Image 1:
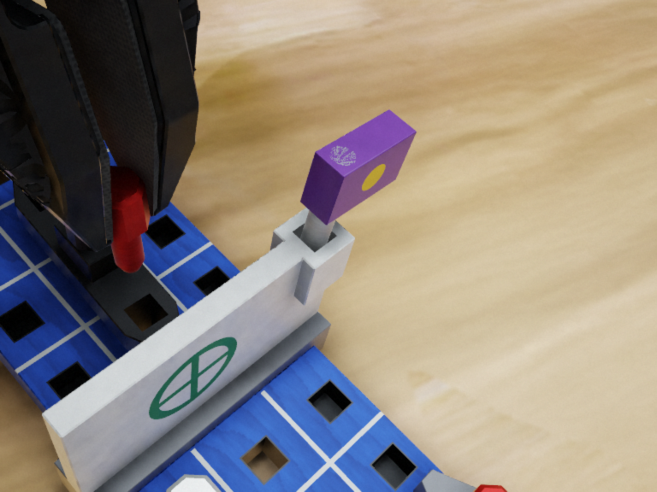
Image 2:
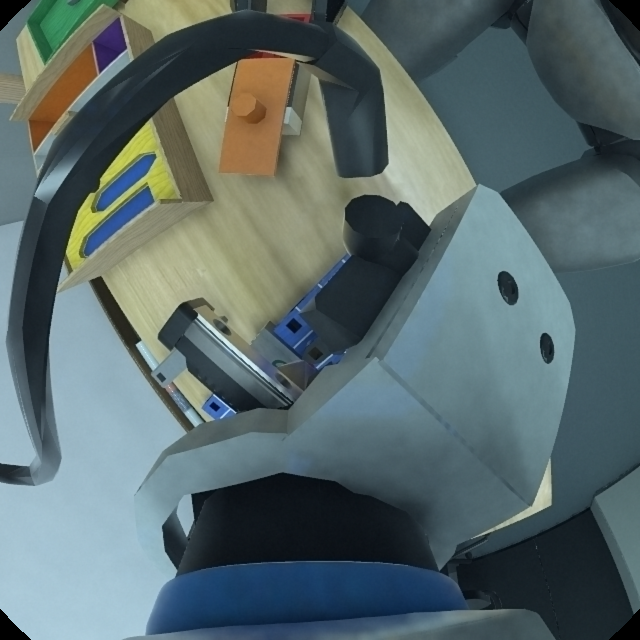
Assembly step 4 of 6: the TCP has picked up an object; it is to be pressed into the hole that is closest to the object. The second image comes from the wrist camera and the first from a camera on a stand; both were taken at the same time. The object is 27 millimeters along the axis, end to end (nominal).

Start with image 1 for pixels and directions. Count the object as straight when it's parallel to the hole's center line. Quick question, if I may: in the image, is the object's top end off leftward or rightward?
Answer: It is off 4° leftward.
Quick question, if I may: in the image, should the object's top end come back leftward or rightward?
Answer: It should come back 4° rightward.
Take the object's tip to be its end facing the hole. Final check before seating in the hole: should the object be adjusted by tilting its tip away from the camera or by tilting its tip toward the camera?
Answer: It should be adjusted by tilting its tip 4° away from the camera.
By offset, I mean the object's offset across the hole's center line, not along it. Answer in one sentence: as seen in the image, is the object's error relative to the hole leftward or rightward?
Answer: Its error is leftward.
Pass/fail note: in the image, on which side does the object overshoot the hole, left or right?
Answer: Left
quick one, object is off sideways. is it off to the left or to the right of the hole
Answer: to the left
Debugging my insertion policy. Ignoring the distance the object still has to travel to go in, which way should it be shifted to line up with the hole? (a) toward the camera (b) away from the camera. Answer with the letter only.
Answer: a
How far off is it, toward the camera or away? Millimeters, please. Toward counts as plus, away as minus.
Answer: -0.6 mm
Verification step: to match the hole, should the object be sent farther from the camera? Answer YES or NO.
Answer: NO
